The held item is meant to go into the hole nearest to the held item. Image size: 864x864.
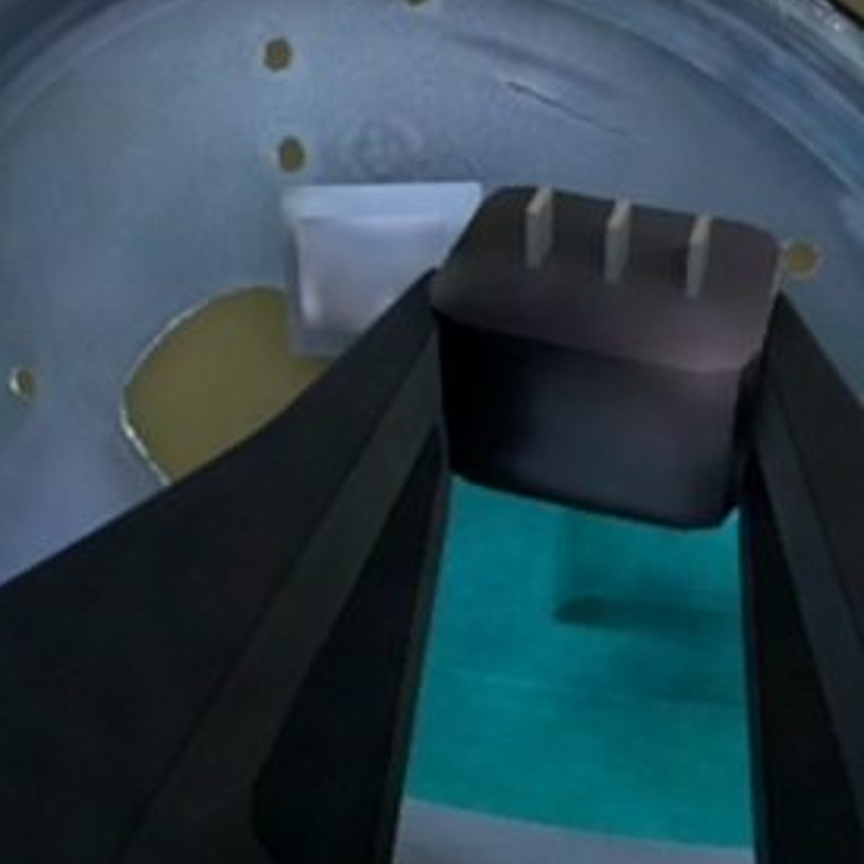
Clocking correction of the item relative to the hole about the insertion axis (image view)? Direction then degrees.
CCW 4 deg
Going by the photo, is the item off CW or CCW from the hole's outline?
It's off 4° CW.
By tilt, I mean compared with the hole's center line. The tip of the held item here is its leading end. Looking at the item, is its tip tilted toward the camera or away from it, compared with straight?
away
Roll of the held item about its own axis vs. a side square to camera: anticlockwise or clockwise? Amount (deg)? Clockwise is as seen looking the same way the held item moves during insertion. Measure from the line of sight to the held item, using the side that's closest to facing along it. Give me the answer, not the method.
clockwise, 13 degrees
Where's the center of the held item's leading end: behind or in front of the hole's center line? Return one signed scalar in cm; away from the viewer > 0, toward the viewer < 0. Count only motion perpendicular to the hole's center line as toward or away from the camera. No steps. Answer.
-1.06
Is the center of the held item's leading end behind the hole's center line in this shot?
no
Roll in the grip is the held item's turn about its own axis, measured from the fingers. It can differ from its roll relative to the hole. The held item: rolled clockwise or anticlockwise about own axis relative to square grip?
clockwise
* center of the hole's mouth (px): (669, 571)
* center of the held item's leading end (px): (604, 432)
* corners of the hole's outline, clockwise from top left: (560, 500), (801, 525), (796, 648), (518, 616)
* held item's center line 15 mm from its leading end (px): (608, 322)
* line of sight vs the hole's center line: 49 degrees
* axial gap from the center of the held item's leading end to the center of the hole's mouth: 2.75 cm
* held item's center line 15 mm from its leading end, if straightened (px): (608, 301)
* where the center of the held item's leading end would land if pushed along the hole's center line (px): (599, 628)
